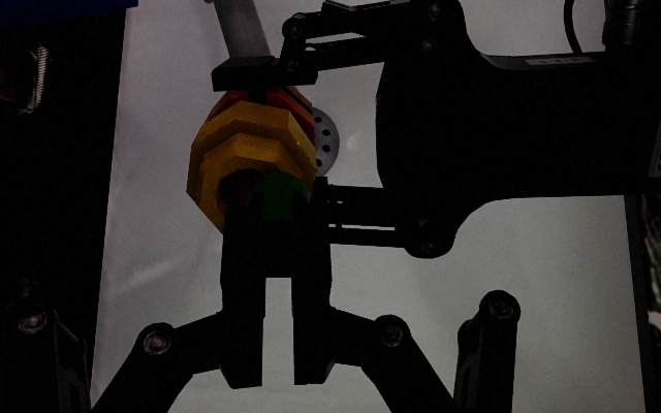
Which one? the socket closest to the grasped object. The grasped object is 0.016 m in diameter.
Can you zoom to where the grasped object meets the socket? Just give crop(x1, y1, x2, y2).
crop(180, 90, 410, 320)
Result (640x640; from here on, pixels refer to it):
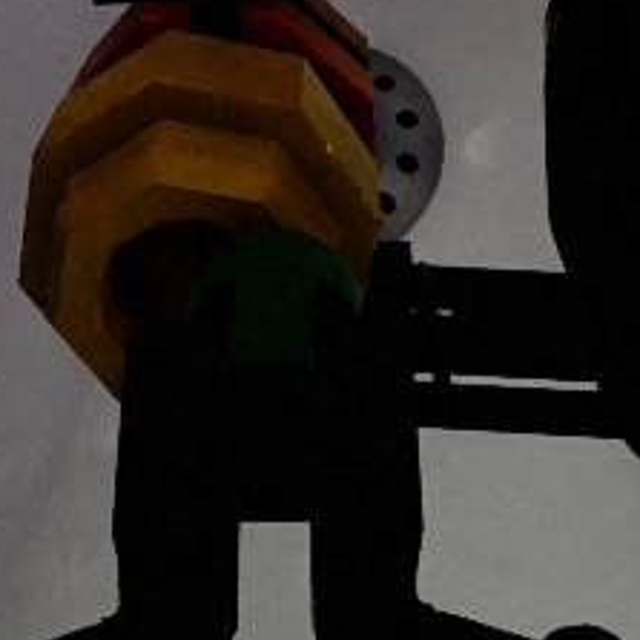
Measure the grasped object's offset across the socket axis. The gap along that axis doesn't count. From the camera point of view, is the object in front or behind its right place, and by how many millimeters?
In front, 2.7 mm
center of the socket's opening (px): (188, 306)
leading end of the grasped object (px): (276, 294)
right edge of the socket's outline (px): (280, 318)
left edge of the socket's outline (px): (95, 294)
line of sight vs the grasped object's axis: 26°
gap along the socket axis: 0.03 cm
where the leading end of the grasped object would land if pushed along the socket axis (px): (276, 292)
